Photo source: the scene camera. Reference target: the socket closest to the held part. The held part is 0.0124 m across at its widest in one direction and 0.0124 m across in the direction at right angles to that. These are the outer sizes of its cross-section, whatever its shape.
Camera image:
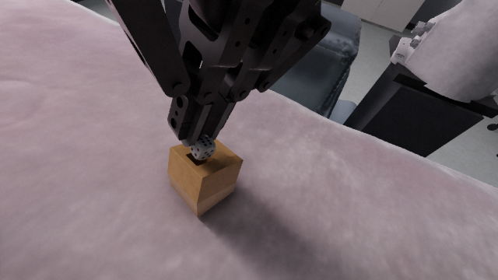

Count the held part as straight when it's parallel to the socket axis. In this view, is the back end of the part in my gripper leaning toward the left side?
No

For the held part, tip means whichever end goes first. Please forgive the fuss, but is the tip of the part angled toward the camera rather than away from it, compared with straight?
No

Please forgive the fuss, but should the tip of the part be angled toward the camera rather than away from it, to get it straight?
Yes

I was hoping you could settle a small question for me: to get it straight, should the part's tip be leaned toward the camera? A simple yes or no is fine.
Yes
